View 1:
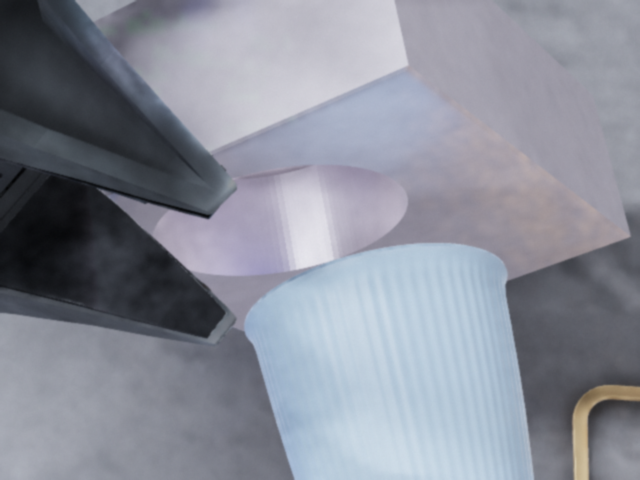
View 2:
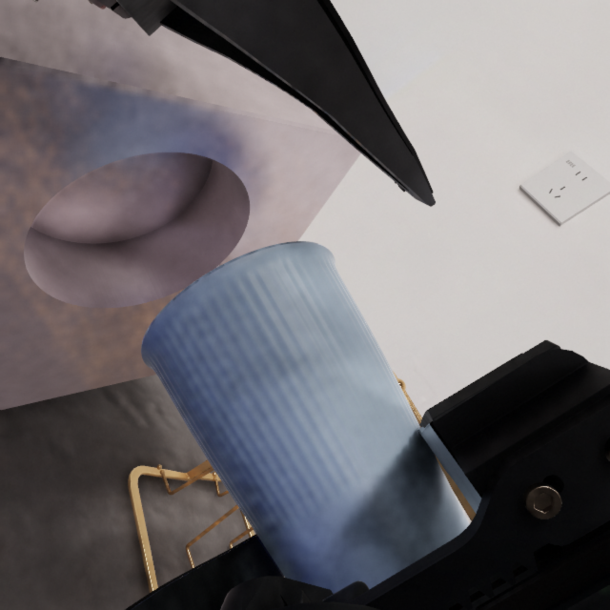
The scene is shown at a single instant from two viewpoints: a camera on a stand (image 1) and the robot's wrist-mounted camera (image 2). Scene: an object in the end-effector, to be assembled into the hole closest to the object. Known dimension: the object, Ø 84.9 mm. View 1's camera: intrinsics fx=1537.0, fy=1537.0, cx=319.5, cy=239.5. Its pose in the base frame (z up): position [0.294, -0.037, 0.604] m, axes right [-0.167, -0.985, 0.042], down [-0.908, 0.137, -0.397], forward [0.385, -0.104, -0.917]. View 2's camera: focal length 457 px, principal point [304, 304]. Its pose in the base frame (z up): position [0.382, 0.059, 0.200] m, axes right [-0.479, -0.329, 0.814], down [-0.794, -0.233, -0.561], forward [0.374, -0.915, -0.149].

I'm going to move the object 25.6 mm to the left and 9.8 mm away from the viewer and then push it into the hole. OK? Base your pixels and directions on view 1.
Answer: Yes. It's already straight, so go ahead.
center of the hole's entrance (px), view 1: [280, 224]
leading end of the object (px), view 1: [375, 301]
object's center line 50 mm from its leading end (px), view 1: [410, 451]
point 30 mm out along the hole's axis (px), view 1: [295, 307]
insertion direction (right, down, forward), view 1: [-0.17, -0.91, 0.38]
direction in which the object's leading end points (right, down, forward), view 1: [-0.20, -0.89, 0.40]
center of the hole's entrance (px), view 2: [150, 241]
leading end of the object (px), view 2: [244, 311]
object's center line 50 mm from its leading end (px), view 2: [306, 420]
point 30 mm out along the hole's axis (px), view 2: [178, 302]
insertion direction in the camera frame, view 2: [-0.48, -0.79, 0.37]
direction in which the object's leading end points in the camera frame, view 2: [-0.51, -0.79, 0.35]
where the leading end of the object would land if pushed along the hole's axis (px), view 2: [208, 244]
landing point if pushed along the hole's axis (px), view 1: [355, 198]
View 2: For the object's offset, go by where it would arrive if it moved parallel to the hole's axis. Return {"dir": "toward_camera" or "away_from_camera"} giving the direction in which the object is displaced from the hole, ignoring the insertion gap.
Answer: {"dir": "away_from_camera"}
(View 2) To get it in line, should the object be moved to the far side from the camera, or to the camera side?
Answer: To the camera side, 18.3 mm.
